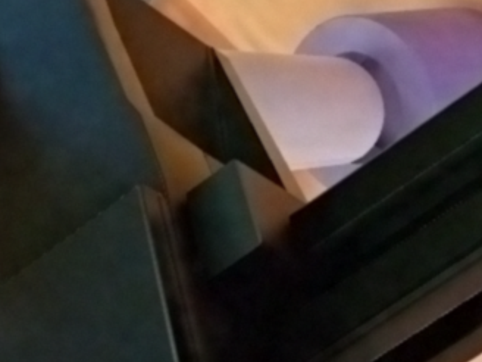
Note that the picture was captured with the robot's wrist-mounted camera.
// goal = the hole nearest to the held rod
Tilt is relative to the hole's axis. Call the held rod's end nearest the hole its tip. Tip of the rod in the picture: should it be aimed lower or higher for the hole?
higher
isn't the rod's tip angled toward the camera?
no
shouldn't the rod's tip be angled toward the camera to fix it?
yes
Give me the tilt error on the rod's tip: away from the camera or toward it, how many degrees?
Away from the camera, 14.3°
